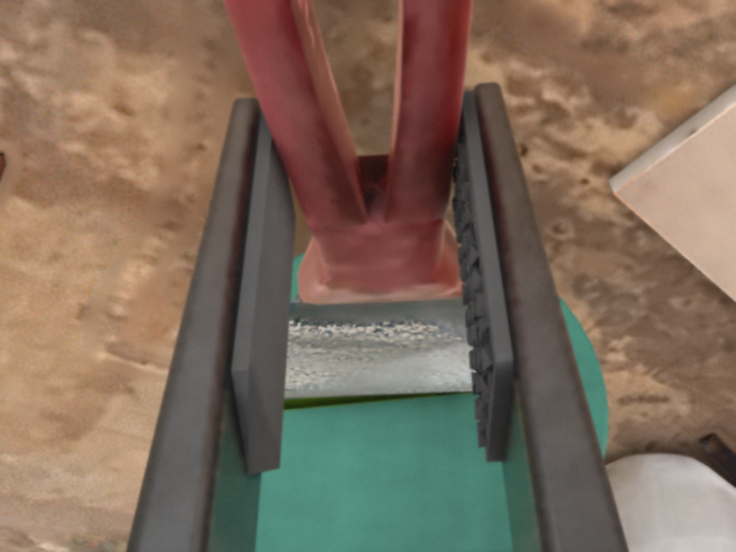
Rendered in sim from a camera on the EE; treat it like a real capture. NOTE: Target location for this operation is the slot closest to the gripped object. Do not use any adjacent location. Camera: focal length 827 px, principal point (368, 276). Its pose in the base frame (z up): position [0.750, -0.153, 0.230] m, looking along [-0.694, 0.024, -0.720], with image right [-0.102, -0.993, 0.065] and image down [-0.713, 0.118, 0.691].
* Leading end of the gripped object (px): (399, 392)
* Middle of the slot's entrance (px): (398, 394)
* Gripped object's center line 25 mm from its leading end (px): (396, 368)
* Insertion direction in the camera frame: [0.06, 0.55, 0.84]
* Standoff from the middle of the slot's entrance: 1 mm
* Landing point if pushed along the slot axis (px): (399, 394)
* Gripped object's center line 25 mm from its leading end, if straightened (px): (397, 355)

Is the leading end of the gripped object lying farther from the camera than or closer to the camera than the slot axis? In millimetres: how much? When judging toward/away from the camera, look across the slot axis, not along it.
0 mm

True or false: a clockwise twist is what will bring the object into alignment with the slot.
False

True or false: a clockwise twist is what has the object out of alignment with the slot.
True

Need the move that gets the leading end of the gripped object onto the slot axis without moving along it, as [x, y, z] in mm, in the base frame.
[0.0, 0.5, -0.1]

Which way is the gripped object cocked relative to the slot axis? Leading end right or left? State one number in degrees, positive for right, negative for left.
+1

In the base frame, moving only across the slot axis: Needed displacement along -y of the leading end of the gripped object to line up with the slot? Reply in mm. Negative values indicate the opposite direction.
-1

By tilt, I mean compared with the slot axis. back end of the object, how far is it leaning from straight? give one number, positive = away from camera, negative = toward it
-9°

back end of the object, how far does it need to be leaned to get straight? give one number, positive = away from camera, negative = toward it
+9°

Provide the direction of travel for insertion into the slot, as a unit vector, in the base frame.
[-0.98, 0.02, -0.22]

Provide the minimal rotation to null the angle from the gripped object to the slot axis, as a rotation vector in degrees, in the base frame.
[0, 9, -1]
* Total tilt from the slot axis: 9°
